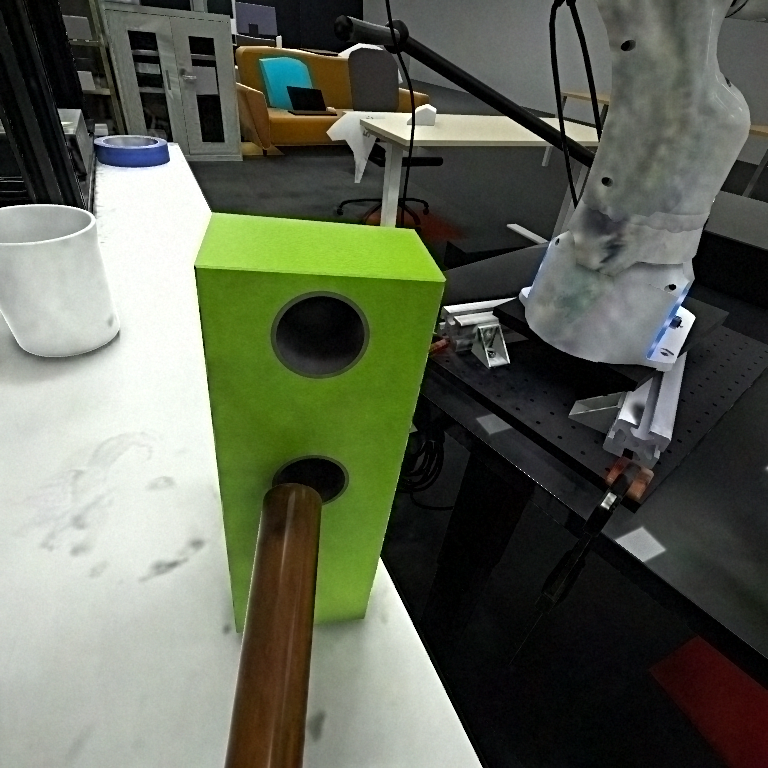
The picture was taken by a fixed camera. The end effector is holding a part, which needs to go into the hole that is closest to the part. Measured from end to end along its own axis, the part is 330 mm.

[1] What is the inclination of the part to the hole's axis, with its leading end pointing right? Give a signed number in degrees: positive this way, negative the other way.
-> 7
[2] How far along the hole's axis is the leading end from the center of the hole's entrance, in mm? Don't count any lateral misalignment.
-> 4.4 mm
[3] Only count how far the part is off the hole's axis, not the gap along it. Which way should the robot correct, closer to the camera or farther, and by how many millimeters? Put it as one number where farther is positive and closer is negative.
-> +1.1 mm
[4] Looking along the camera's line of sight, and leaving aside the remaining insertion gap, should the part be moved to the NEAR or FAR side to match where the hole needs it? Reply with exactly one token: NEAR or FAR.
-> FAR
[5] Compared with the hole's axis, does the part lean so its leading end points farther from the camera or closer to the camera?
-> Closer
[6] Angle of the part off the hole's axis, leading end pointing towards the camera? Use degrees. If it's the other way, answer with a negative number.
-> 9
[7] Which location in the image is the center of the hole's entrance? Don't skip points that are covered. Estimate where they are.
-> [311, 482]
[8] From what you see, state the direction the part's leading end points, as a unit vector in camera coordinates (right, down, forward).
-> [-0.04, -0.73, 0.68]
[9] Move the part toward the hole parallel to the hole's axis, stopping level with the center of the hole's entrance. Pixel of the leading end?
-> [293, 481]
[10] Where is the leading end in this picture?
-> [293, 494]
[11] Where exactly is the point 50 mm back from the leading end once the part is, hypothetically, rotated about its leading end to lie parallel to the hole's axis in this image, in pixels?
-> [298, 699]
